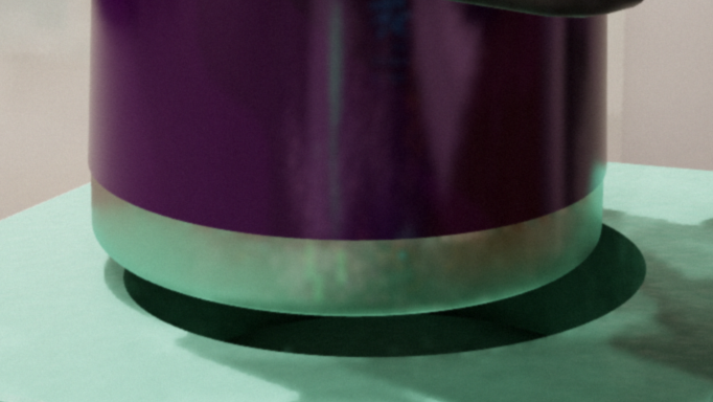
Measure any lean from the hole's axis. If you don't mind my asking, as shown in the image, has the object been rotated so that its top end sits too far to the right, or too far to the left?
Its top end sits 2° too far to the right.
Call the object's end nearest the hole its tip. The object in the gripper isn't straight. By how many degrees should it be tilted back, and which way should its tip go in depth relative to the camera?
3°, tip toward the camera
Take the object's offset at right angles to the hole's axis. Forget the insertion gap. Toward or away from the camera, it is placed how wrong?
Too far away from the camera
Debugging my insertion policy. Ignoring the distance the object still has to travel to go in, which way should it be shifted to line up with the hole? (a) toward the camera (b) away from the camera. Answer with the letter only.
a
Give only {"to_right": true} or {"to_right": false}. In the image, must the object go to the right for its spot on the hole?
{"to_right": true}
